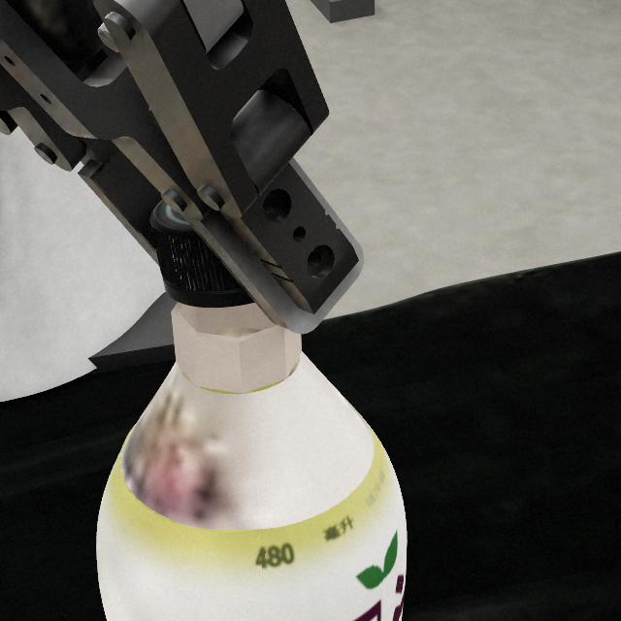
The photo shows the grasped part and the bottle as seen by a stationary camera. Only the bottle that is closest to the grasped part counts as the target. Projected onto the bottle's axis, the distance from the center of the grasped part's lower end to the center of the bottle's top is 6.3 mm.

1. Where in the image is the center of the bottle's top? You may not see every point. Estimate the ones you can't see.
[235, 306]
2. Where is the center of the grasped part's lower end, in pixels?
[241, 272]
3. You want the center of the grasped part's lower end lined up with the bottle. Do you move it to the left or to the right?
left
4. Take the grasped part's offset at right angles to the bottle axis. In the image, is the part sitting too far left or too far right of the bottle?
Right
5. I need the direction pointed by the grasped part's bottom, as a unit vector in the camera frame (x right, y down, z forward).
[0.17, 0.89, 0.43]
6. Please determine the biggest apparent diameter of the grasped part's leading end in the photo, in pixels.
156
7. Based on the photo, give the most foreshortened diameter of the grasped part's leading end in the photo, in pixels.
63
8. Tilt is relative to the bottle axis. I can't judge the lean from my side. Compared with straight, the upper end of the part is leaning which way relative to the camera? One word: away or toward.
away
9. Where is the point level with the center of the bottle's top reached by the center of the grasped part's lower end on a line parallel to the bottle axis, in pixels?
[243, 298]
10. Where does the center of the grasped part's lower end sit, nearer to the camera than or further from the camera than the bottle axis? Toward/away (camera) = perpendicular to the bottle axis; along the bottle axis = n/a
further
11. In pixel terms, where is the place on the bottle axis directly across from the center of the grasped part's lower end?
[233, 280]
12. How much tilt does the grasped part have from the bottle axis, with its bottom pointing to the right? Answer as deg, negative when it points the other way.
6.7
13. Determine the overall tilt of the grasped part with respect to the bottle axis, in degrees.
10.6
